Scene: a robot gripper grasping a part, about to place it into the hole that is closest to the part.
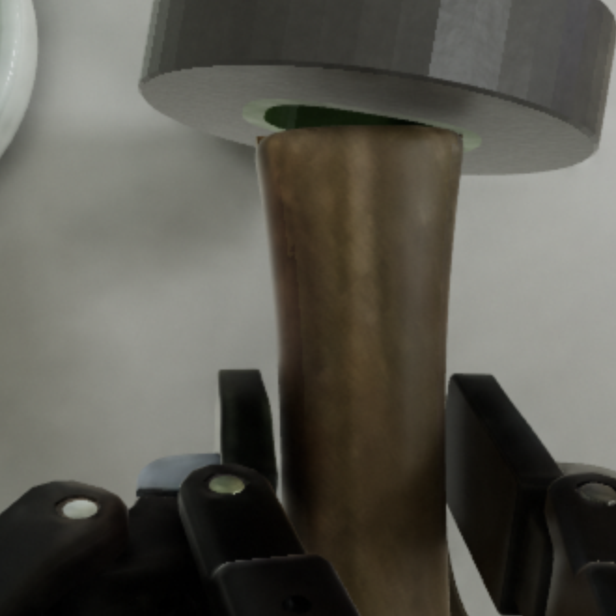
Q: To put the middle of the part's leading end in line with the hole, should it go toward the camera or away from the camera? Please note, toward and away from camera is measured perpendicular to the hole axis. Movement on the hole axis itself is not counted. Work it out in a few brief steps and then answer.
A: Leading end at (356, 136), hole at (357, 128)
Gap along the axis ≈ 5.7 mm
Pushed straight in, it lands at (362, 103)
Its miss has a component of 26.1 px toward the camera
Scale that way ≈ 1.23 px/mm
Offset = 26.1 / 1.23 = 21.2 mm
Answer: away
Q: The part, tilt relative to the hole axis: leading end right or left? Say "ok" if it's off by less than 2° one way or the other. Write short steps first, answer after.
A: Leading end at (356, 136)
50 mm back along its center line: (363, 439)
If it were straight, that would be at (307, 434)
The difference has a component of 56.9 px right
At about 6.2 px/mm, that's 56.9 / 6.2 = 9.2 mm
Its tail end leans asin(9.2 / 50) = 11° that way, so its leading end points left
Answer: left
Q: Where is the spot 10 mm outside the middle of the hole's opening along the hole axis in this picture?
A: (348, 181)
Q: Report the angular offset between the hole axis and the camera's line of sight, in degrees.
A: 78
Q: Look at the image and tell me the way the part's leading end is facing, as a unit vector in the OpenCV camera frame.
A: [-0.02, -1.00, 0.04]
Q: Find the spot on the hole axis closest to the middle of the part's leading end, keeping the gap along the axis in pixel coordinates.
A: (352, 158)
